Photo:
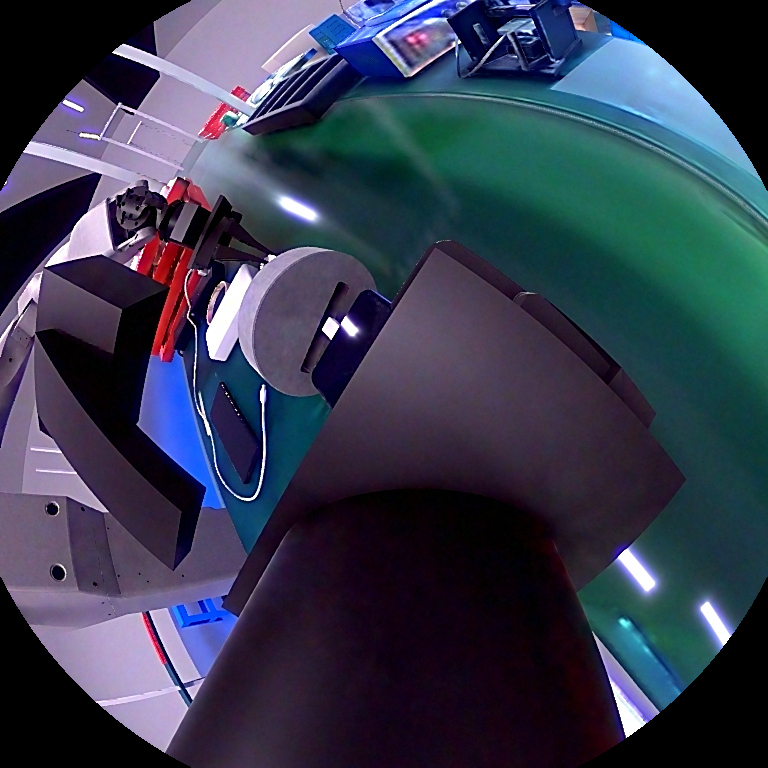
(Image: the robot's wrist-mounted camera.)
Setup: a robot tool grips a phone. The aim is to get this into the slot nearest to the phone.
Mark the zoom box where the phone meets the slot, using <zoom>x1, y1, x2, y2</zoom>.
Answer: <zoom>220, 210, 410, 400</zoom>
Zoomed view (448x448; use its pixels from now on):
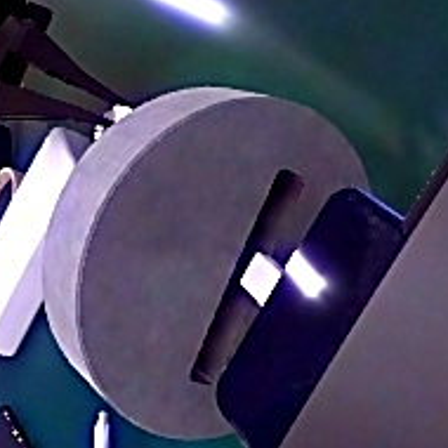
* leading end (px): (254, 268)
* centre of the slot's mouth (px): (245, 279)
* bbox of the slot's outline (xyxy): [187, 166, 306, 386]
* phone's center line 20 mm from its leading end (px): (286, 301)
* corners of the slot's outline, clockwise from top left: (281, 166), (306, 179), (215, 386), (187, 380)
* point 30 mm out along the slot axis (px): (308, 313)
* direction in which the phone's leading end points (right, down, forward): [-0.58, -0.59, 0.57]
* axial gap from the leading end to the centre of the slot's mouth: 2 mm
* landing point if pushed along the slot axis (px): (249, 266)
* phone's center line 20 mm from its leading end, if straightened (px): (295, 290)
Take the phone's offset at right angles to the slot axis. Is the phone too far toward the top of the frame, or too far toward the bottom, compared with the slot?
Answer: Too far toward the top
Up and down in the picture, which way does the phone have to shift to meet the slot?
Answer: Down
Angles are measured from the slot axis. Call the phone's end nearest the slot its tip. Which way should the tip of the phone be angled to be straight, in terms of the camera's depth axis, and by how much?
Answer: Toward the camera, 3°
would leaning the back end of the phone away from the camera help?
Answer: yes
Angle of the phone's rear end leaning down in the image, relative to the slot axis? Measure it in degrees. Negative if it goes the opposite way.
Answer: 11
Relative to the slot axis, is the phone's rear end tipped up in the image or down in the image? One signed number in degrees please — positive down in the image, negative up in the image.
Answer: 11
